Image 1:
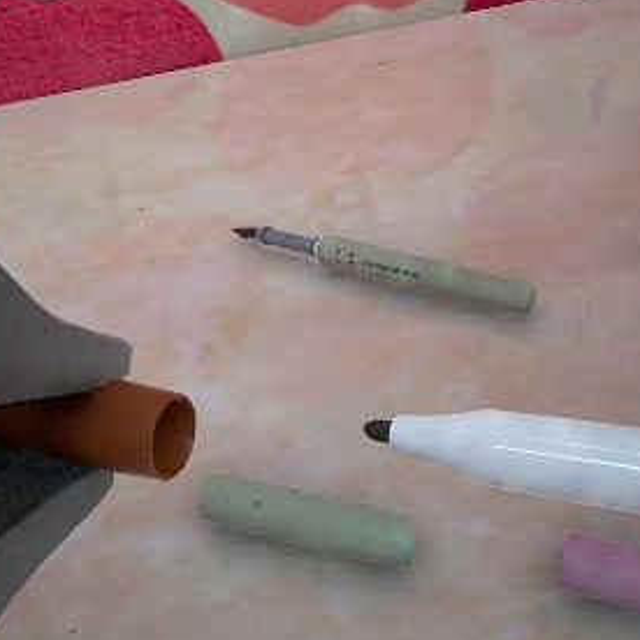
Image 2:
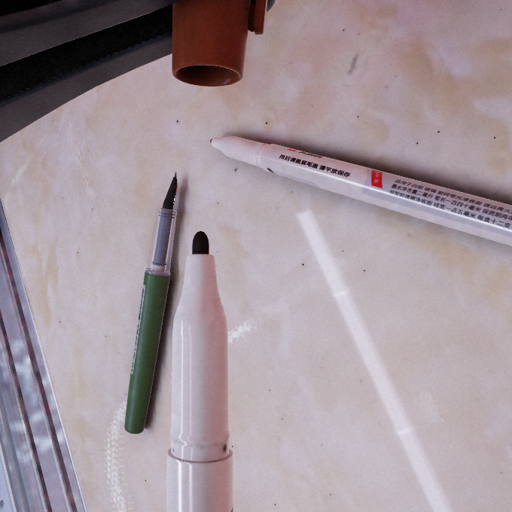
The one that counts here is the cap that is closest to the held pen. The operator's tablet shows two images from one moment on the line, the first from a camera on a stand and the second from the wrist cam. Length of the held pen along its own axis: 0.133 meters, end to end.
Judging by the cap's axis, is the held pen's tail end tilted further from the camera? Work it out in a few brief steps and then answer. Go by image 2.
If it were straight, the held pen would be seen about 87° from end-on
It's seen about 86° from end-on
Its tail end leans 87 - 86 = 1° nearer to the camera, so its leading end points further from the camera
Final answer: No
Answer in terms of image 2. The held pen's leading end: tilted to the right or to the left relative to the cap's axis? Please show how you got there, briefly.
Leading end at (200, 230)
30 mm back along its center line: (200, 433)
If it were straight, that would be at (188, 430)
The difference has a component of 11.3 px to the right
At about 6.65 px/mm, that's 11.3 / 6.65 = 1.7 mm
Its tail end leans asin(1.7 / 30) = 3° that way, so its leading end points to the left
Final answer: Left
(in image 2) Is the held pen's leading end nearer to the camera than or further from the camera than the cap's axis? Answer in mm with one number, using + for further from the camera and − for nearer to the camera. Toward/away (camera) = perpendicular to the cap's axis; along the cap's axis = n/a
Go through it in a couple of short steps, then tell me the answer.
Image 2: leading end at (200, 230), cap at (207, 76)
Image 1: leading end at (363, 428), cap at (174, 437)
Let g be the gap along the axis, d the offset away from image 2's camera, and s the offset to the right in image 2
s ≈ 0.3 mm
In image 2 it looks 20.7 mm out along the axis: 0.96 g + 0.3 d = 20.7
In image 1 it looks -5.3 mm across the axis (down is positive): 1.0 d - 0.05 s = -5.3
Solving: g = 23.2 mm, d = -5.3 mm
Final answer: -5.3
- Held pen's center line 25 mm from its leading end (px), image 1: (597, 464)
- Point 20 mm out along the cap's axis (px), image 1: (326, 469)
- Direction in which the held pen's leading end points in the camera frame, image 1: [-0.93, -0.11, 0.34]
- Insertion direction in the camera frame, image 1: [-0.91, -0.13, 0.40]
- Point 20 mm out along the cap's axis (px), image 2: (199, 210)
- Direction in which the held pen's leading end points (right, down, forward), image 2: [0.00, -1.00, -0.08]
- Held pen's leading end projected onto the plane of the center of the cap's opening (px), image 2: (210, 64)
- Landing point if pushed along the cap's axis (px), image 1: (184, 394)
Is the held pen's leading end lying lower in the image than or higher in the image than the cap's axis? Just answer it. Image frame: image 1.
Higher
